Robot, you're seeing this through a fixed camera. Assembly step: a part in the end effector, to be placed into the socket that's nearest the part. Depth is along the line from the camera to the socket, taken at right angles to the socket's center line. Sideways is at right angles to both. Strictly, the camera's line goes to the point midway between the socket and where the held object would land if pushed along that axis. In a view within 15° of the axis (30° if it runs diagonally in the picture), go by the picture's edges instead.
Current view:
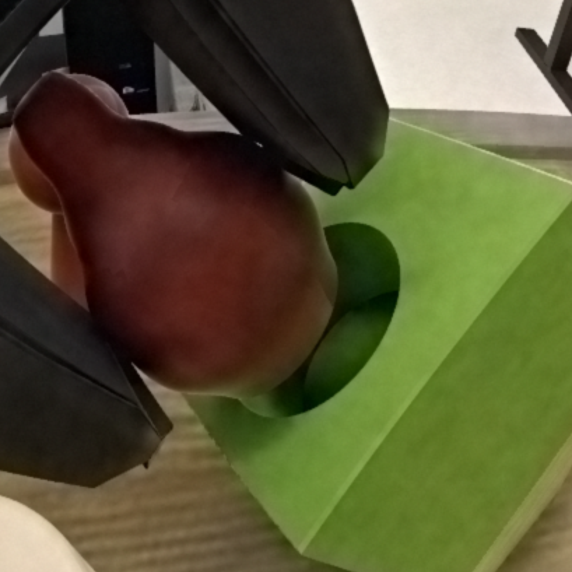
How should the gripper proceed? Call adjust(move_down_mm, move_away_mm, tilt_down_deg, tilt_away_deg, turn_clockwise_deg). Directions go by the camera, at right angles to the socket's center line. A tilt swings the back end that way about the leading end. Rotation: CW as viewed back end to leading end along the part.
adjust(-4.0, 0.2, 0, -1, 0)
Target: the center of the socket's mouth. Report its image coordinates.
x=306, y=313
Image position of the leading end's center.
x=267, y=316
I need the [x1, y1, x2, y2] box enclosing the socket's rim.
[227, 222, 400, 417]
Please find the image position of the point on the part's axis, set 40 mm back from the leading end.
x=58, y=123
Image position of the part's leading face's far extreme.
x=234, y=284
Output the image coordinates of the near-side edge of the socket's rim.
x=368, y=361
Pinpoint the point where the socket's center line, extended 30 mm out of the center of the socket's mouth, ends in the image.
x=168, y=182
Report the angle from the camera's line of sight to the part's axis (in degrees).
55 deg
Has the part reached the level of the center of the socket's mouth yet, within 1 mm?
no
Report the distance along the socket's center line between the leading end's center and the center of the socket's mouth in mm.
5.4 mm
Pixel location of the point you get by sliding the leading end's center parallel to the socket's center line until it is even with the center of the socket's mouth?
x=290, y=335
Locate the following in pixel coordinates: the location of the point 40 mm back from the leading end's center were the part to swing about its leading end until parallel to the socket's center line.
x=61, y=122
